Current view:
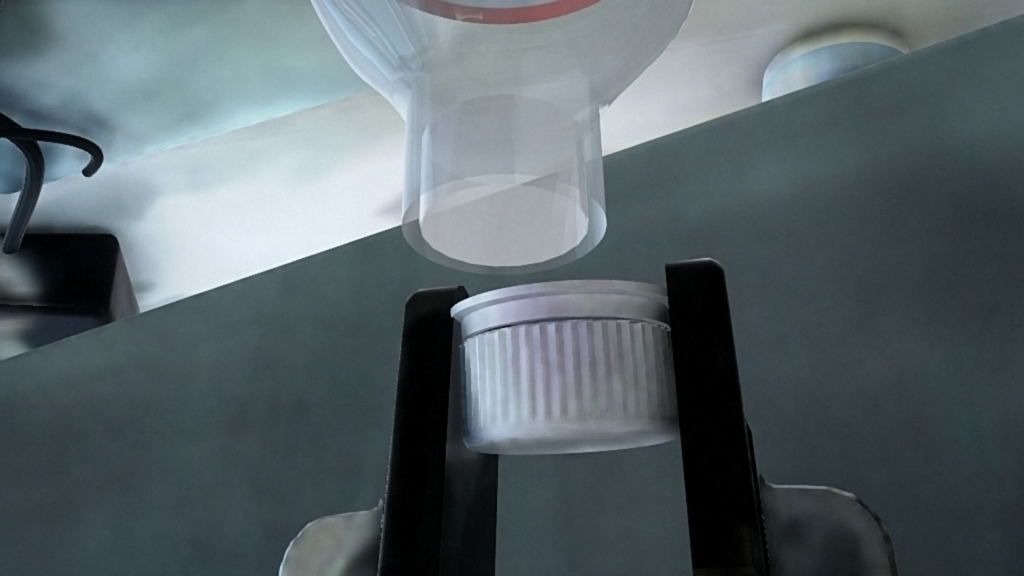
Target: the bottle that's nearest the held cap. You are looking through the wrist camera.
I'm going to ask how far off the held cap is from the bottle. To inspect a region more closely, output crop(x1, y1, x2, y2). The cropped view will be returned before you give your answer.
crop(290, 16, 850, 576)
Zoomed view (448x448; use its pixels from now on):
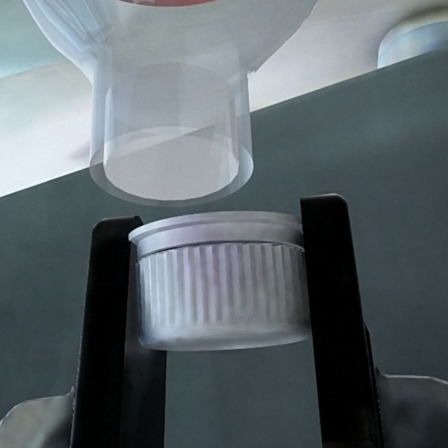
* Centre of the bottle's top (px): (171, 170)
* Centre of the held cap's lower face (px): (219, 231)
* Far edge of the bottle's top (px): (173, 201)
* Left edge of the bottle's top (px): (103, 172)
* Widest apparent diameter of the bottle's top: 134 px
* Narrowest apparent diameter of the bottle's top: 66 px
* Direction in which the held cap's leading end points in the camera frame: [-0.05, -0.97, 0.25]
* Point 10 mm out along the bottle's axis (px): (172, 225)
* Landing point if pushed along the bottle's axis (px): (215, 148)
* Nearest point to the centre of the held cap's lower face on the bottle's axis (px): (172, 250)
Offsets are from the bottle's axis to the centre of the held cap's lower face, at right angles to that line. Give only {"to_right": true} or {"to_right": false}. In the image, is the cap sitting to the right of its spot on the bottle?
{"to_right": true}
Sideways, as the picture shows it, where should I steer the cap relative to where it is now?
Further left
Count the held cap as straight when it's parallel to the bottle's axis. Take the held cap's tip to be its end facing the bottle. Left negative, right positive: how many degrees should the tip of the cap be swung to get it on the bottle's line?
2°
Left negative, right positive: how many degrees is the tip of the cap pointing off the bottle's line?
-2°
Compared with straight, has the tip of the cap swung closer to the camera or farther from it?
closer
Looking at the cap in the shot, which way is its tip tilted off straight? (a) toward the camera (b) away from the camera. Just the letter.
a
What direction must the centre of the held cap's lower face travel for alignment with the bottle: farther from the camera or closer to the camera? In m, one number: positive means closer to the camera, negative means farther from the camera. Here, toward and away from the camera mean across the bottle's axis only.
-0.0065
